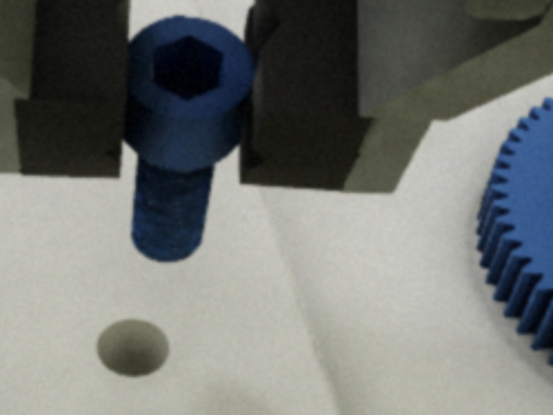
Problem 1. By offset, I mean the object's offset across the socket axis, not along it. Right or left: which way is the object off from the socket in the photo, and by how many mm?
Right, 3 mm

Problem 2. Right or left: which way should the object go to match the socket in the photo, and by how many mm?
Left, 3 mm

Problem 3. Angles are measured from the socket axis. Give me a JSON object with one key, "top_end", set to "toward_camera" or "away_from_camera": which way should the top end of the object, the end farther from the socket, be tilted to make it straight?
{"top_end": "away_from_camera"}

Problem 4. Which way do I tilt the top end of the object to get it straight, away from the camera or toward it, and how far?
Away from the camera, 9 degrees

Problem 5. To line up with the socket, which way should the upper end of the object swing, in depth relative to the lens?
Away from the lens

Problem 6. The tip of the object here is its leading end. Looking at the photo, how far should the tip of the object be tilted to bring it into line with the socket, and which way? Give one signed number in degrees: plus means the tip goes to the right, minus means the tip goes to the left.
2°

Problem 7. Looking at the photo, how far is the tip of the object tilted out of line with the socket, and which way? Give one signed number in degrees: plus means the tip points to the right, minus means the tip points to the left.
-2°

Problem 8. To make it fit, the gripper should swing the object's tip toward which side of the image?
Right
